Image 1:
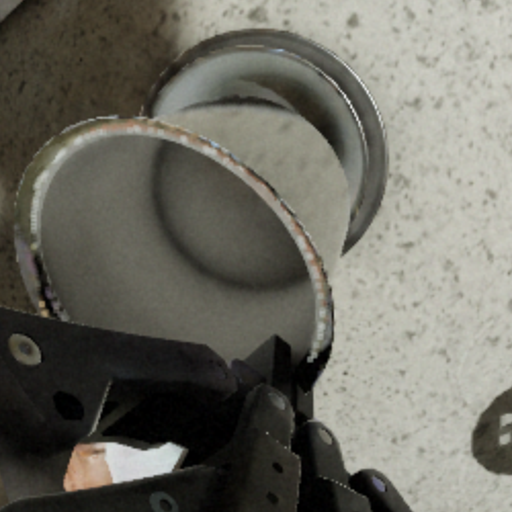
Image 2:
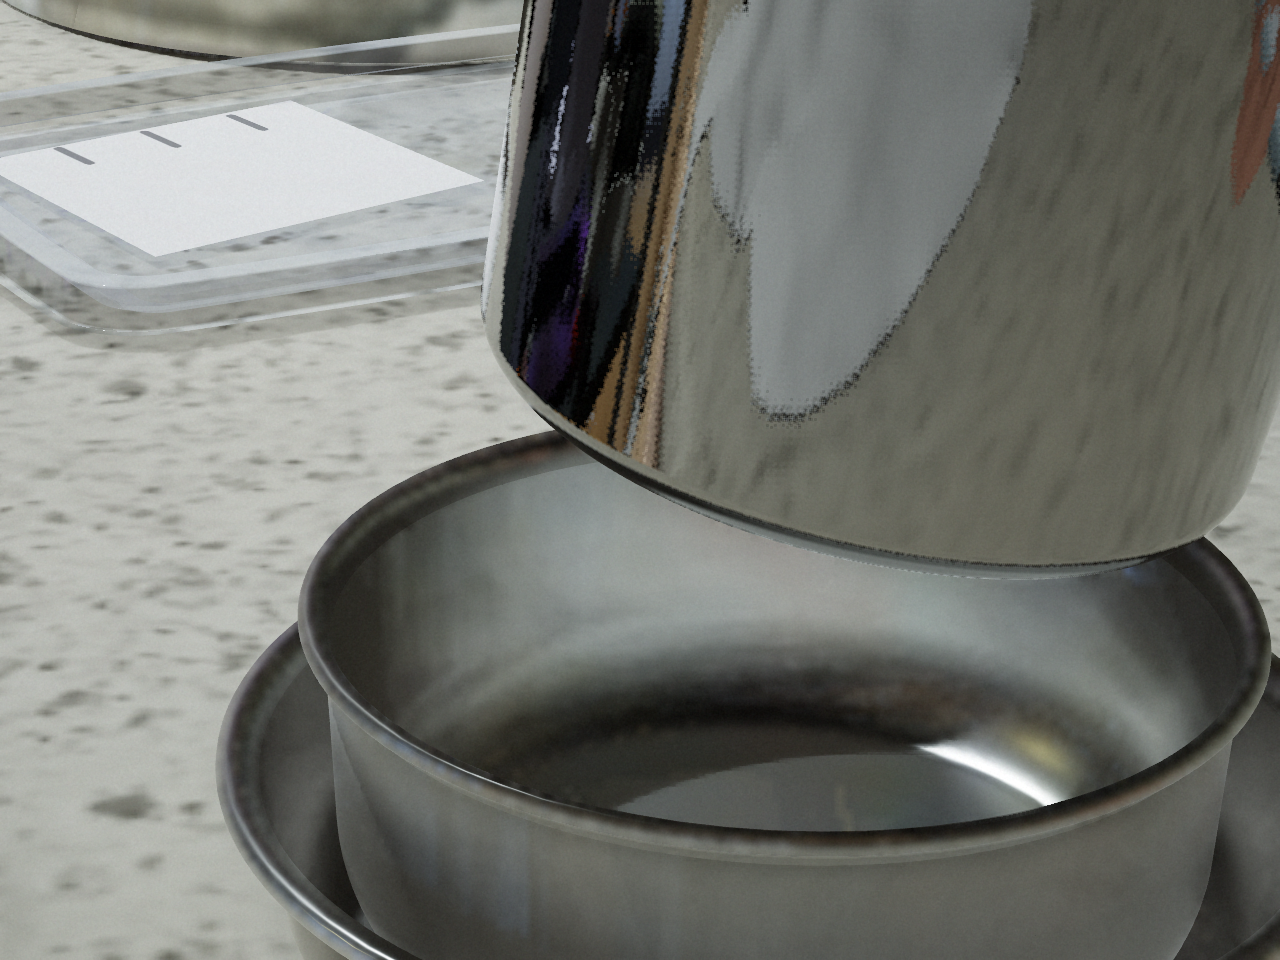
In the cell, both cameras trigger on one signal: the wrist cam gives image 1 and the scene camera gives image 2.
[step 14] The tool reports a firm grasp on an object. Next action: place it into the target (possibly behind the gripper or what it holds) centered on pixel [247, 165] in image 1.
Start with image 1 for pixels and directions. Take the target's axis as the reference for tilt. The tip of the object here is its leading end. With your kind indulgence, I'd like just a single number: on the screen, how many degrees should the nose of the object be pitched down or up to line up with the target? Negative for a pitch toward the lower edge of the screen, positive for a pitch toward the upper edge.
-8°

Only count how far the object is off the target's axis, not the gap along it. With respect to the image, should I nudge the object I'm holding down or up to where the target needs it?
up

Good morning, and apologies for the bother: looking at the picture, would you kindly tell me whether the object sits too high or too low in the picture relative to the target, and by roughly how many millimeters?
Too low, by 10.2 mm

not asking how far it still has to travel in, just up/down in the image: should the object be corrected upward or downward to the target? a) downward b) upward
b

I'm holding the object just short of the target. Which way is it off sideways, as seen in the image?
Right.

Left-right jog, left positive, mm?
3.8 mm

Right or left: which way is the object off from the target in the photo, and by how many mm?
Right, 3.8 mm

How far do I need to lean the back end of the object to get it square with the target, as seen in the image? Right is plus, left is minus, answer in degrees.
7°

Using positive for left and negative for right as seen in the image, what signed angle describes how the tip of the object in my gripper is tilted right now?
-7°
